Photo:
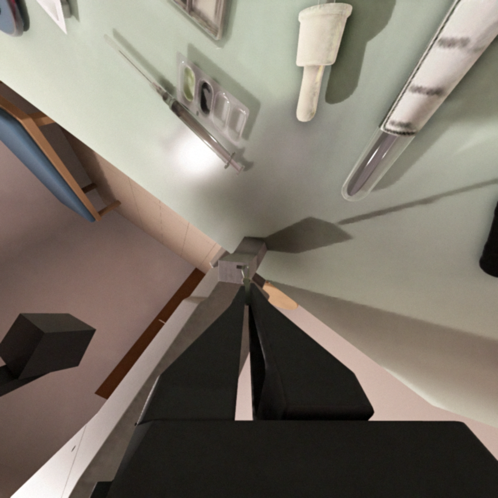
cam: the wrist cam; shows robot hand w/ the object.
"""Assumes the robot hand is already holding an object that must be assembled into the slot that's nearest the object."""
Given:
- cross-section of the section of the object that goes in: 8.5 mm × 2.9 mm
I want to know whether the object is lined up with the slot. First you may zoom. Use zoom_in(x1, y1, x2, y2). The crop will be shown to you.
zoom_in(200, 230, 300, 330)
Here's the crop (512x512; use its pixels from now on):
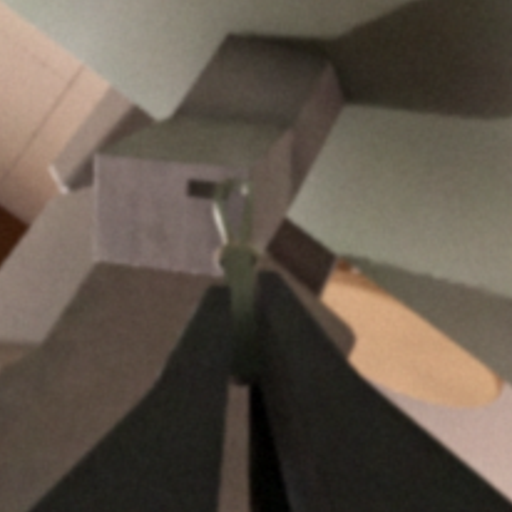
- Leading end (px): (233, 184)
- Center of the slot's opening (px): (208, 190)
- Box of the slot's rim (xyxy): [187, 179, 229, 201]
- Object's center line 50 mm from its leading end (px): (238, 275)
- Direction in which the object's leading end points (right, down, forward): [-0.04, -0.18, 0.98]
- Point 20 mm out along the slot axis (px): (180, 215)
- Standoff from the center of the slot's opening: 1.9 mm
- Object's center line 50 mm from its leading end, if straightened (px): (156, 260)
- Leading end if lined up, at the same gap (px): (205, 192)
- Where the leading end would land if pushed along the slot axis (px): (235, 181)
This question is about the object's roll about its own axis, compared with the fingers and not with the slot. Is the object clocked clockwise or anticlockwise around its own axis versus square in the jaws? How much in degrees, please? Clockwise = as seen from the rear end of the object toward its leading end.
Anticlockwise, 7.8 degrees
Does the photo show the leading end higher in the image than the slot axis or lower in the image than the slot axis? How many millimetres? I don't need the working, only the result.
Higher, 2.2 mm
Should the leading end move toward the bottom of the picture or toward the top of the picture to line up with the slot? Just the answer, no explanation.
Down
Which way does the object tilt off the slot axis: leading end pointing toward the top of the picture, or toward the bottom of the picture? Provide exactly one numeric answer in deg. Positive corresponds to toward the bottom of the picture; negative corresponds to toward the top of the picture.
-2.2
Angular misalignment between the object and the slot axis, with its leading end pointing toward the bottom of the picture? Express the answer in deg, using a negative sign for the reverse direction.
-2.2
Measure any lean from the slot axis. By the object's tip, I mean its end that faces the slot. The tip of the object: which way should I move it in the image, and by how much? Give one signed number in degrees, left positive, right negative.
-14.9°
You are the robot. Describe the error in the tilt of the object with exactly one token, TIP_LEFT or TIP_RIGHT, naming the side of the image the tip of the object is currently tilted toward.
TIP_LEFT
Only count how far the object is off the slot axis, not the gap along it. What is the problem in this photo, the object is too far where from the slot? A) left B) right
B
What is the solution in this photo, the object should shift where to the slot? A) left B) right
A
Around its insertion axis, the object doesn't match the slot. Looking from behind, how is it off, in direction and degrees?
Counter-clockwise by 6.4°
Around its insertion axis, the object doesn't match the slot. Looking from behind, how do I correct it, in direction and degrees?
Clockwise by 6.4°
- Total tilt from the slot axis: 15.0 degrees
